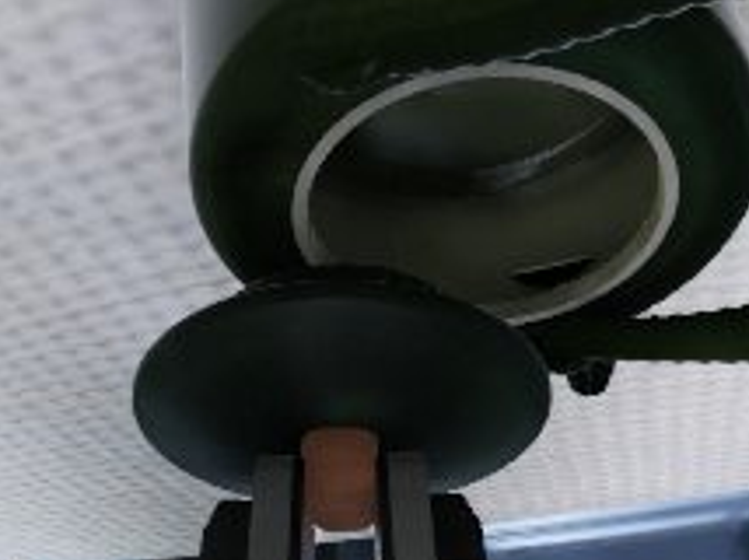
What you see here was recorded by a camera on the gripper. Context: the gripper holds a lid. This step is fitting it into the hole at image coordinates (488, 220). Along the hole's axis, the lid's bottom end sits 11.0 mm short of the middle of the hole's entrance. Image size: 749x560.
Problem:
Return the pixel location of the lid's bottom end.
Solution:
[341, 350]

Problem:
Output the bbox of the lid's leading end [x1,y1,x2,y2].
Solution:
[205, 261, 478, 417]

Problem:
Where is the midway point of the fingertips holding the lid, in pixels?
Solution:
[343, 532]

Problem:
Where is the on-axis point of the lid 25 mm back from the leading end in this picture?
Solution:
[342, 501]

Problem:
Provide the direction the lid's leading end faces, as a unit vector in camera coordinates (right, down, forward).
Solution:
[-0.03, -0.89, 0.46]

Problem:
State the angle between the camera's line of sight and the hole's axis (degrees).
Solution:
48°

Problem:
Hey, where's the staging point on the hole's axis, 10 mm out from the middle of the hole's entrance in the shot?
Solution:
[496, 274]

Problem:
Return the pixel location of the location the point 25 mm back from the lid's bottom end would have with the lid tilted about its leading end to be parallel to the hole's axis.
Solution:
[343, 502]

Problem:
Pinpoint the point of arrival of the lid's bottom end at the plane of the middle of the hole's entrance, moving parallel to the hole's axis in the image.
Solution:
[341, 293]

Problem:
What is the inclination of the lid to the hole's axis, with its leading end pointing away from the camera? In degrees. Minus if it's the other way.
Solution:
1

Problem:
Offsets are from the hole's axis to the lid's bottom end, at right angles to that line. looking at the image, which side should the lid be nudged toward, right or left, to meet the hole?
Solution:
right

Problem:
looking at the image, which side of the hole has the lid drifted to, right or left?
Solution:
left

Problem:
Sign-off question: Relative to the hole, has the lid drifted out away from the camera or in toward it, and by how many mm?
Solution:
Out away from the camera, 15 mm

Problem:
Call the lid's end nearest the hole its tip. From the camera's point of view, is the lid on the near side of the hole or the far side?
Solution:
The far side.

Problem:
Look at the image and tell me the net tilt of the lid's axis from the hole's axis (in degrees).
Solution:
1°
